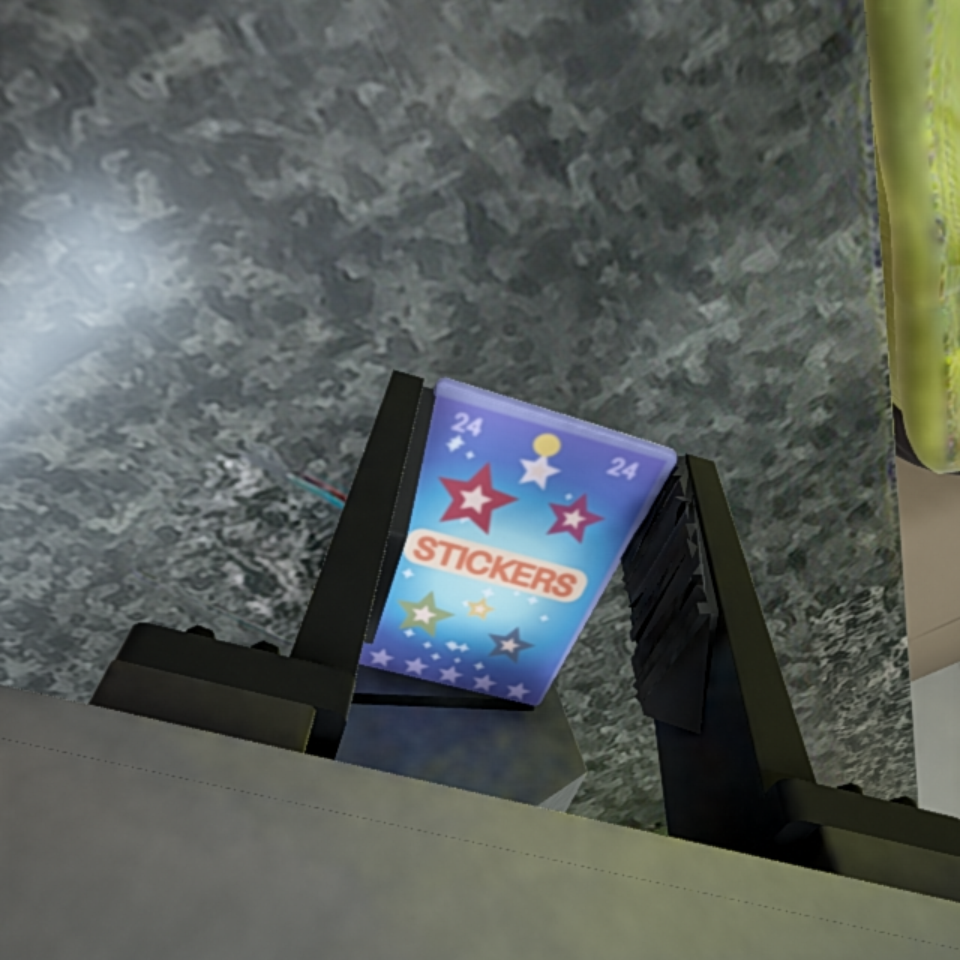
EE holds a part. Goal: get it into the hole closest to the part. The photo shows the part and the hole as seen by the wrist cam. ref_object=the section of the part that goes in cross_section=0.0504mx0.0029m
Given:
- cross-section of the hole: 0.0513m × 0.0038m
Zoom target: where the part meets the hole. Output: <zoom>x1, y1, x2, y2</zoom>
<zoom>210, 340, 660, 790</zoom>
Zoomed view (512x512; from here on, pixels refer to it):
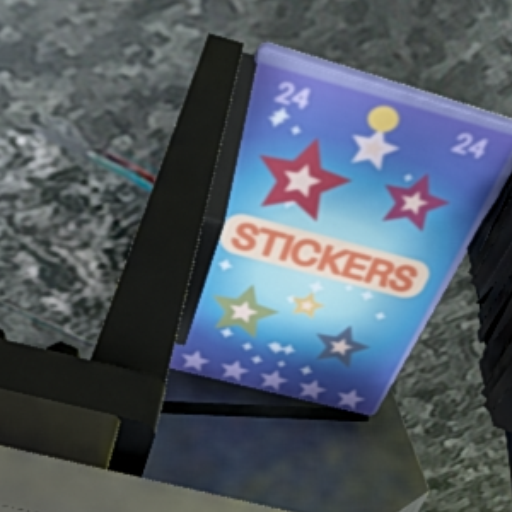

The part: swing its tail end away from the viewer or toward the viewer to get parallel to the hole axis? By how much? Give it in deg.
Away, 5 degrees

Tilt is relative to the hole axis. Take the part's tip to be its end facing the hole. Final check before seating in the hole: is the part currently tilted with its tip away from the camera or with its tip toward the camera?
It is tilted with its tip 5° away from the camera.

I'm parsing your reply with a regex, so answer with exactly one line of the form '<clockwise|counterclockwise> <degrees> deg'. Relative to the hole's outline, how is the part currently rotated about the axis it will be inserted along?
clockwise 15 deg

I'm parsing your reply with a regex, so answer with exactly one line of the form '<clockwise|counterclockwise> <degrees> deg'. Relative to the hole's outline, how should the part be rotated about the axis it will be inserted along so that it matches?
counterclockwise 15 deg

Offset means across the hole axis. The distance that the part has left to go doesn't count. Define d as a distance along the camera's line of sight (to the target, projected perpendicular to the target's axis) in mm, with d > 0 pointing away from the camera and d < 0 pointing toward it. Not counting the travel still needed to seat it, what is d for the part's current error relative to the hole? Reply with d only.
5

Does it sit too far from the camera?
Yes.

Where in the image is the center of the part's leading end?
(270, 389)

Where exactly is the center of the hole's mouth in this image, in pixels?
(264, 411)

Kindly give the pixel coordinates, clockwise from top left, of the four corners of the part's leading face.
(171, 360), (369, 408), (369, 418), (168, 370)

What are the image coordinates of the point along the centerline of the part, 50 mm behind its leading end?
(337, 231)

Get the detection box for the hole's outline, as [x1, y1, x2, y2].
[150, 401, 369, 421]

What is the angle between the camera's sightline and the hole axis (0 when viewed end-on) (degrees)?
45 degrees

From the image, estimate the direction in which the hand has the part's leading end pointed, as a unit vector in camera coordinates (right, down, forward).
[-0.28, 0.77, 0.58]

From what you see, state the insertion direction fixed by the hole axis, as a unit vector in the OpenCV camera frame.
[-0.29, 0.82, 0.50]

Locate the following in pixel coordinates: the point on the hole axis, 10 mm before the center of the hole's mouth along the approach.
(276, 380)

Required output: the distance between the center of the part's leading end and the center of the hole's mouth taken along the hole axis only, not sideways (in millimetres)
2 mm

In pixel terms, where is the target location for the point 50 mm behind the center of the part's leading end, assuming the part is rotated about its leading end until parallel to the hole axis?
(338, 217)

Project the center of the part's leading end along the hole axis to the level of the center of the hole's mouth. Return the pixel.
(268, 394)

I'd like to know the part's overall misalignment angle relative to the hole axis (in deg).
5 degrees
